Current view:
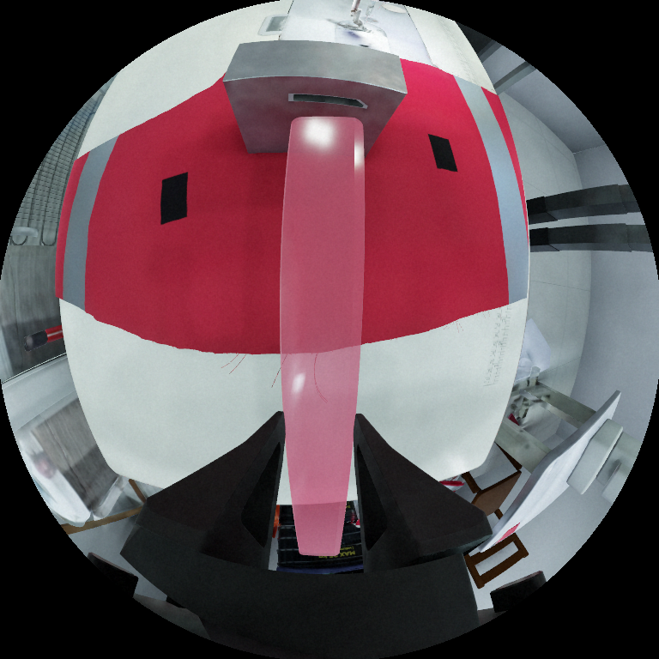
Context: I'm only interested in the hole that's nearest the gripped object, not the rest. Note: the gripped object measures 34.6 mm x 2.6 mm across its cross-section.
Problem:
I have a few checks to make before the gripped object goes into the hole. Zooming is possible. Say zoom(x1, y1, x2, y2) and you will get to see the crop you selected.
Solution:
zoom(180, 10, 510, 340)
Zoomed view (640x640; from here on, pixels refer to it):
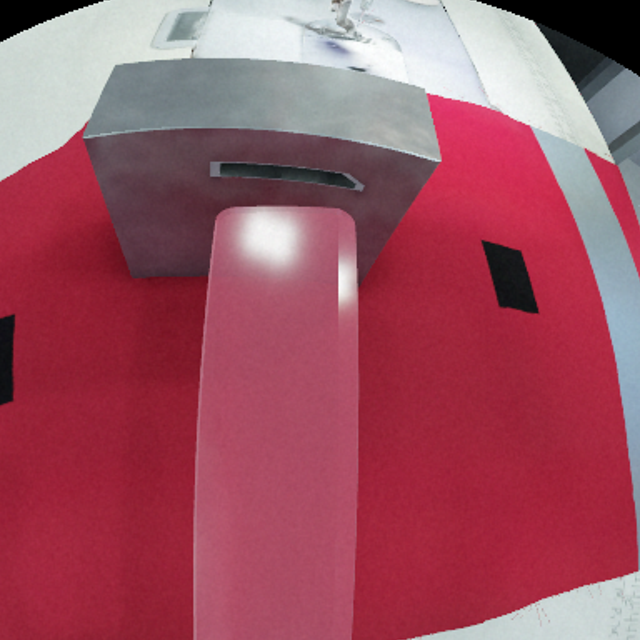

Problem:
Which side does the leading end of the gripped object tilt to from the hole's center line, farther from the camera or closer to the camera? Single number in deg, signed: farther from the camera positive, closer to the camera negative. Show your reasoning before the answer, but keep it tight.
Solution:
Leading end at (286, 209)
50 mm back along its center line: (279, 373)
If it were straight, that would be at (279, 375)
The difference has a component of 1.7 px closer to the camera
At about 1.49 px/mm, that's 1.7 / 1.49 = 1.1 mm
Its tail end leans asin(1.1 / 50) = 1° that way, so its leading end points farther from the camera
Answer: 1

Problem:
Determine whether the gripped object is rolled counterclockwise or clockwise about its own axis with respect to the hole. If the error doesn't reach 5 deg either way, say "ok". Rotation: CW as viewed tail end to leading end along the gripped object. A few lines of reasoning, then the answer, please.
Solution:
Across its leading end, its midline runs from (223, 210) to (349, 212)
Matched to the hole, that would run from (222, 205) to (347, 217)
So it's rolled about 8° counterclockwise
Answer: Counterclockwise

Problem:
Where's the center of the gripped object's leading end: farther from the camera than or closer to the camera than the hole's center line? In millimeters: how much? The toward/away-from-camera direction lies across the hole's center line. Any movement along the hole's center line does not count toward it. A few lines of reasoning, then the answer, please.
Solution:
Leading end at (286, 209), hole at (289, 173)
Gap along the axis ≈ 18.3 mm
Pushed straight in, it lands at (288, 166)
Its miss has a component of 7.3 px closer to the camera
Scale that way ≈ 2.26 px/mm
Offset = 7.3 / 2.26 = 3.2 mm
Answer: 3.2 mm closer

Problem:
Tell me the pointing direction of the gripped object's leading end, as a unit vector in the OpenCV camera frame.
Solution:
[0.03, -0.98, -0.18]
